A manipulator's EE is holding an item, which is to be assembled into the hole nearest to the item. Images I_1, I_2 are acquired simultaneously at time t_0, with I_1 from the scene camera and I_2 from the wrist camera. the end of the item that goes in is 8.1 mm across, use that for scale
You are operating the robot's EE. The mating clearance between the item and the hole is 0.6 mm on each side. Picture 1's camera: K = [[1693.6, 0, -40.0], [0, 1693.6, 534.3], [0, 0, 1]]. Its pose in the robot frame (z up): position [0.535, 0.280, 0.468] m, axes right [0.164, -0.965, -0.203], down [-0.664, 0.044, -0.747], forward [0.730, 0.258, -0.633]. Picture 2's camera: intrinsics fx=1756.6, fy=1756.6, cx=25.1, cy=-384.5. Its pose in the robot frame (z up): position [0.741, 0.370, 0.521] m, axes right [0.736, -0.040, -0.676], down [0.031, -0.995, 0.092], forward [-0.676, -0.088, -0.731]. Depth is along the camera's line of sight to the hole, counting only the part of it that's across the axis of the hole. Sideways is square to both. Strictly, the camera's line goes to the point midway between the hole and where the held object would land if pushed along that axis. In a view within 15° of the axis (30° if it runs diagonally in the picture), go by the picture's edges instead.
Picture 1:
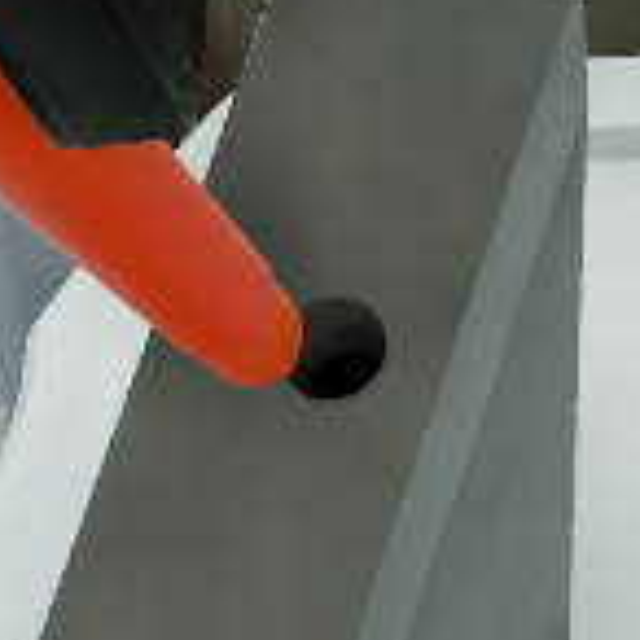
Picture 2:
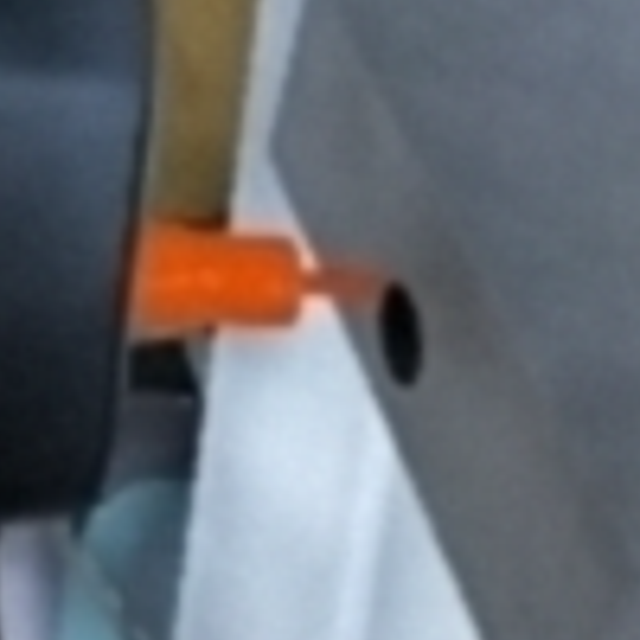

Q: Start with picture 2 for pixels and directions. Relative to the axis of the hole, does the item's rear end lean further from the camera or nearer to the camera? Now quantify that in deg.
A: 1° further
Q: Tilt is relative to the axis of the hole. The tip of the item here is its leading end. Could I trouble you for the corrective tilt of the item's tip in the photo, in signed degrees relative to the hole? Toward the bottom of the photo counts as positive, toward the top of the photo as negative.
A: -5°
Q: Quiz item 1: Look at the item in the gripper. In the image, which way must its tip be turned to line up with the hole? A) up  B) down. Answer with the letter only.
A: A
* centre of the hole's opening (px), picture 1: (331, 347)
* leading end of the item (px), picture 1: (283, 366)
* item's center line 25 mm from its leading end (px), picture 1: (195, 278)
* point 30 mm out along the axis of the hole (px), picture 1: (259, 206)
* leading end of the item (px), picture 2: (383, 287)
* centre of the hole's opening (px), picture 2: (400, 334)
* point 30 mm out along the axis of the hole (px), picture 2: (94, 348)
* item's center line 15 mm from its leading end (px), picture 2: (233, 279)
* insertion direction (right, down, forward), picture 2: [0.97, 0.05, 0.22]
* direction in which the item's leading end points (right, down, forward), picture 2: [0.98, 0.12, 0.17]
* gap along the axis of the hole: 1 mm
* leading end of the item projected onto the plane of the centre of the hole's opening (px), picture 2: (395, 287)
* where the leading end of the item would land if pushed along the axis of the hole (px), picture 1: (285, 371)
